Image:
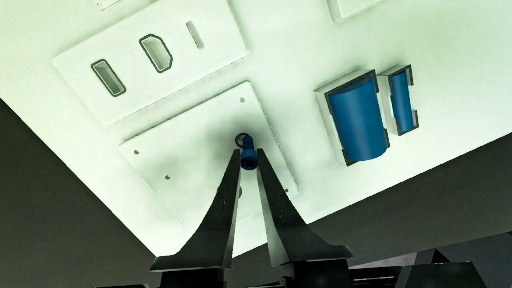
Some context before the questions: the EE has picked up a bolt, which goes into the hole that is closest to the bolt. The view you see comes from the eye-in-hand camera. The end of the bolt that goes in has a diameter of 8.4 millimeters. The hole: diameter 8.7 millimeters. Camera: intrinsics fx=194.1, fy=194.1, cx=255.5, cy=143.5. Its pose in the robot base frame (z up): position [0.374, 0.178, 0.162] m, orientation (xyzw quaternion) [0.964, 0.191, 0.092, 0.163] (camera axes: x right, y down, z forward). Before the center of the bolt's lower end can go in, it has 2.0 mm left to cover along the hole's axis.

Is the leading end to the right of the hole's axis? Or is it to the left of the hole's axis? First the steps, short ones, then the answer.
Leading end at [247, 139], hole at [243, 140]
Gap along the axis ≈ 2.0 mm
Pushed straight in, it lands at [247, 138]
Its miss has a component of 4.5 px to the right
Scale that way ≈ 1.25 px/mm
Offset = 4.5 / 1.25 = 3.6 mm
Answer: Right

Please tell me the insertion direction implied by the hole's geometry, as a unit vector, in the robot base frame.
[0.00, 0.00, -1.00]

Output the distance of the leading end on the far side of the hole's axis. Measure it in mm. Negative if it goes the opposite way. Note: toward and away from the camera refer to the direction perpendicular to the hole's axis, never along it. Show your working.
Leading end at [247, 139], hole at [243, 140]
Gap along the axis ≈ 2.0 mm
Pushed straight in, it lands at [247, 138]
Its miss has a component of 0.8 px nearer to the camera
Scale that way ≈ 1.18 px/mm
Offset = 0.8 / 1.18 = 0.7 mm
Answer: -0.7

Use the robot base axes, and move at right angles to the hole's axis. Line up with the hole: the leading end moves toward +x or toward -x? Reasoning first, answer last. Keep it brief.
Move to the right ≈ -3.6 mm, along [0.84, 0.55, 0.00]
Move further from the camera ≈ 0.7 mm, along [0.55, -0.84, 0.00]
x: -3.6 × 0.84 + 0.7 × 0.55 = -2.6 mm
Answer: -x

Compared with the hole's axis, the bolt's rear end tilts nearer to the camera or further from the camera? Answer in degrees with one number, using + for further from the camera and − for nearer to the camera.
+13

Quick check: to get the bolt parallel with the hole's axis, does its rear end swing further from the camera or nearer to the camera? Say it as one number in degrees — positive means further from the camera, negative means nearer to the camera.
-13

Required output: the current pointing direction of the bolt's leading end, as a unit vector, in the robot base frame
[-0.06, 0.24, -0.97]
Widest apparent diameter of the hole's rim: 11 px
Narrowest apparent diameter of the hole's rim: 10 px
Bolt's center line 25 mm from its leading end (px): [248, 159]
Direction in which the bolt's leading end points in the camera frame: [-0.07, -0.56, 0.82]
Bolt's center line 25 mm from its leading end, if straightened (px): [250, 152]
